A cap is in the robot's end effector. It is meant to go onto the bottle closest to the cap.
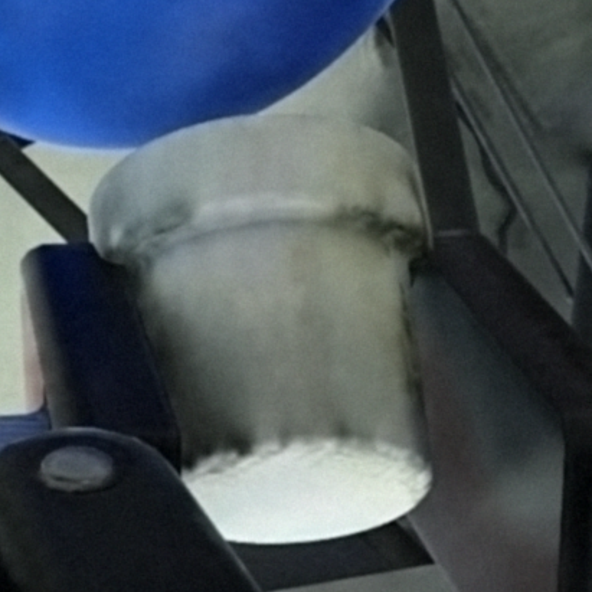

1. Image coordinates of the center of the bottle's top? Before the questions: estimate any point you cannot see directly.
x=172, y=100
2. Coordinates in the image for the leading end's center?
x=250, y=197
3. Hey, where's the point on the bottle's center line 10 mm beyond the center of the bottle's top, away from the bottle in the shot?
x=184, y=206
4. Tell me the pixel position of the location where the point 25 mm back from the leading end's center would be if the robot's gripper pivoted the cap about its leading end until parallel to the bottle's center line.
x=292, y=497
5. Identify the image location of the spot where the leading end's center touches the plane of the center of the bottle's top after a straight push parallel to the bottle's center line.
x=236, y=92
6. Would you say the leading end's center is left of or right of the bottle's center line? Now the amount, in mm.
right, 5.1 mm
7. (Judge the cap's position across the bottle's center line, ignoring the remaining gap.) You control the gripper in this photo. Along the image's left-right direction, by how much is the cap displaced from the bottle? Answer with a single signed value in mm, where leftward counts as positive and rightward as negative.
-5.1 mm
